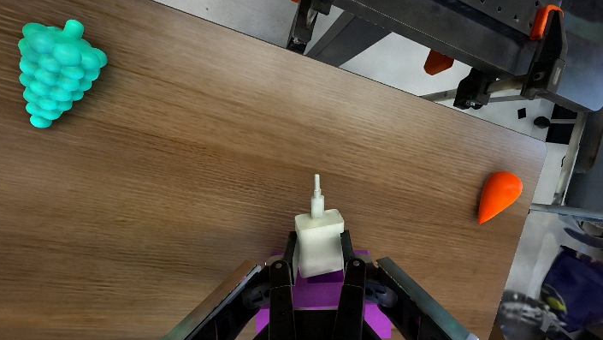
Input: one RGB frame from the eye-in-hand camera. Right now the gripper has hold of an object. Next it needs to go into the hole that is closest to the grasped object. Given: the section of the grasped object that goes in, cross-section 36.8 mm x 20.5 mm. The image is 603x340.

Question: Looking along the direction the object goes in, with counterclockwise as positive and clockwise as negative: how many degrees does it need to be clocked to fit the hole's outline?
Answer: -12°
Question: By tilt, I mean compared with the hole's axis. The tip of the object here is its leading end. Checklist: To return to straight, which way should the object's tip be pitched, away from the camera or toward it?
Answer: The tip should be pitched 13° toward the camera.
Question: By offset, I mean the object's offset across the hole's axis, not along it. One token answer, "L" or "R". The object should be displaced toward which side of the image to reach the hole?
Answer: R
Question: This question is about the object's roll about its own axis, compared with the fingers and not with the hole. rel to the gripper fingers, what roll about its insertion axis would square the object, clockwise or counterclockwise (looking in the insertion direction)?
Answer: clockwise
